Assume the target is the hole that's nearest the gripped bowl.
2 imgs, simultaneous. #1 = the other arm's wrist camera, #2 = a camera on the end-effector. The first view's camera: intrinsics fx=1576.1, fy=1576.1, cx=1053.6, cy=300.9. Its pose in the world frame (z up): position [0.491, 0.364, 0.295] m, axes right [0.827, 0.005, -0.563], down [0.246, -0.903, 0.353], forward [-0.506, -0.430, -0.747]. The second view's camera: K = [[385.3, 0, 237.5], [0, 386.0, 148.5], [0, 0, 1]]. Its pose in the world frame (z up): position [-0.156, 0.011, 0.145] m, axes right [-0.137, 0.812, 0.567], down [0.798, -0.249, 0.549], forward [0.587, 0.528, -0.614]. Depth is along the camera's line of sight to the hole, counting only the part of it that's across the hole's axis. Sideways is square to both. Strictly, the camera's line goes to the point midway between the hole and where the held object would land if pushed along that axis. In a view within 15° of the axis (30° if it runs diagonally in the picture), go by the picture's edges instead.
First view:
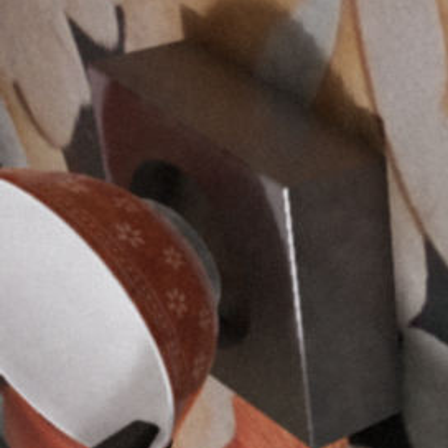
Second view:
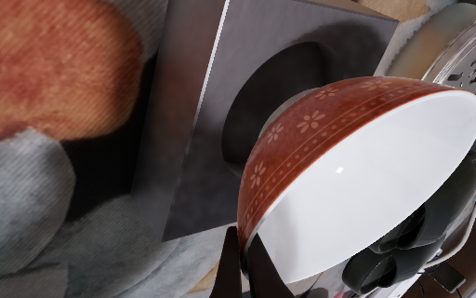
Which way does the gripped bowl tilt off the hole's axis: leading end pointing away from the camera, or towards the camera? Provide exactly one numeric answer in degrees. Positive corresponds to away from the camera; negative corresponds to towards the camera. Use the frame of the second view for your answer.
0
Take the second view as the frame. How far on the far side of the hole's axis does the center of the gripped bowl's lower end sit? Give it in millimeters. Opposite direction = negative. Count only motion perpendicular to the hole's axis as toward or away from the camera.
4.2
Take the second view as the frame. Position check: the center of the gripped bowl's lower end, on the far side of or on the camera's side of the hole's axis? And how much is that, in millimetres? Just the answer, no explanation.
4.2 mm to the far side
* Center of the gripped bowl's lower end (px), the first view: (173, 255)
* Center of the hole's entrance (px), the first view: (188, 256)
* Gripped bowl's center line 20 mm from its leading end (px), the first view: (124, 282)
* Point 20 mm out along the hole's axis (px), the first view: (133, 275)
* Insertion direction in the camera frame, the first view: [0.56, -0.35, 0.75]
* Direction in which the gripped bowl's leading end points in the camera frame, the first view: [0.44, -0.48, 0.76]
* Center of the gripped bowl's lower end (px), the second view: (299, 126)
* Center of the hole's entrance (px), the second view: (286, 116)
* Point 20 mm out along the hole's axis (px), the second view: (315, 139)
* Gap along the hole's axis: 6.4 mm
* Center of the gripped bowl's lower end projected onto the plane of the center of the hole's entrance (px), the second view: (290, 120)
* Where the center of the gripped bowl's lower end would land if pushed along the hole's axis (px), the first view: (190, 250)
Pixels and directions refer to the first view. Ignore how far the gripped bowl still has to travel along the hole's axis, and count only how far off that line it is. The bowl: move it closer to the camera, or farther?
Farther
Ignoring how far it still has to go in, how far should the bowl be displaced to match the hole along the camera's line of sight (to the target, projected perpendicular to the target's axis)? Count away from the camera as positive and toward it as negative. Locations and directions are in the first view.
+3.7 mm
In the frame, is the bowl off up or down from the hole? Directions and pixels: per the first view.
up
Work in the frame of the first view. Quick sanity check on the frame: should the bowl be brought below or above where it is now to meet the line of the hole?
Below
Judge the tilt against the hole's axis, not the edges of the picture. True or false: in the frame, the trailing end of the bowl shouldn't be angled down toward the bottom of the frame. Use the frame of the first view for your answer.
True
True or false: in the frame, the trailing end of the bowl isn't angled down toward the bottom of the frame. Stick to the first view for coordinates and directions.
False
